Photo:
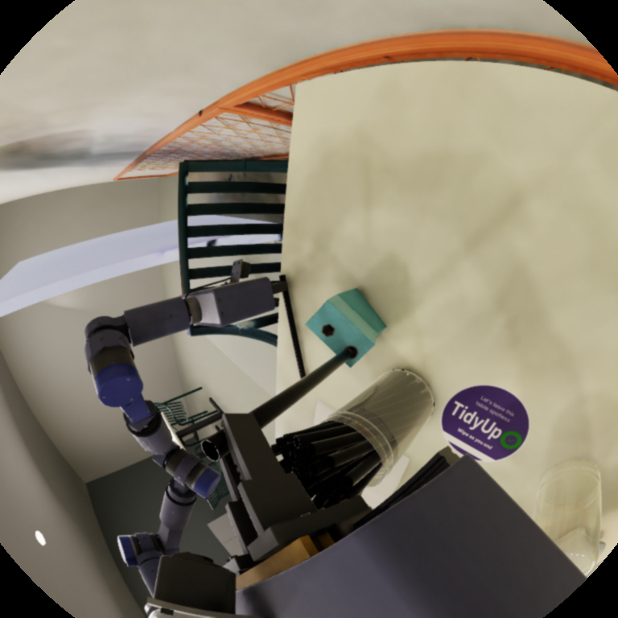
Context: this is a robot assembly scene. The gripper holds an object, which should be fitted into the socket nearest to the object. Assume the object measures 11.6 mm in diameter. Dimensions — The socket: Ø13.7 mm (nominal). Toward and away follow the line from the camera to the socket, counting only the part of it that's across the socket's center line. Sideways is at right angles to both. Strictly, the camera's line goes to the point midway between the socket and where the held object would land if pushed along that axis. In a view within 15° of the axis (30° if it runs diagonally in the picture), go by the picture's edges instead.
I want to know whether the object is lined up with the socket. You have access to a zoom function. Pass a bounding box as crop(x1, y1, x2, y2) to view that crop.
crop(300, 300, 400, 400)
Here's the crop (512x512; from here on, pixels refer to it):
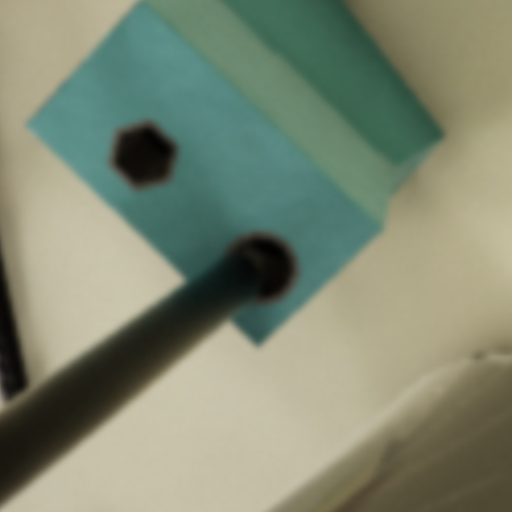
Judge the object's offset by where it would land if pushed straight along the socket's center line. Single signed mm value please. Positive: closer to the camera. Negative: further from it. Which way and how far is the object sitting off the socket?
-4
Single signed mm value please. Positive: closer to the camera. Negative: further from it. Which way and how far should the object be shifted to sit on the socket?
4
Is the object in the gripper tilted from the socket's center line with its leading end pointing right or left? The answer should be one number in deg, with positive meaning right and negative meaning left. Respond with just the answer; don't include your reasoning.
10
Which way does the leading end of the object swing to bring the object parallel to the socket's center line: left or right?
left
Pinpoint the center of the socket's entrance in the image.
[260, 268]
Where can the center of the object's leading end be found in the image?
[235, 279]
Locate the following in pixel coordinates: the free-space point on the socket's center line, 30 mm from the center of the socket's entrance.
[238, 317]
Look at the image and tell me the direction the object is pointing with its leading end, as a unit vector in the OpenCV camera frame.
[0.43, -0.08, 0.90]
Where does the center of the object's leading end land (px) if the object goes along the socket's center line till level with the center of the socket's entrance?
[237, 275]
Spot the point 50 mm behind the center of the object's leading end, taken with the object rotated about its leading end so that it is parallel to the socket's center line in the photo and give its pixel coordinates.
[190, 370]
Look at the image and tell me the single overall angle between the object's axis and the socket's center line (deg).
10°
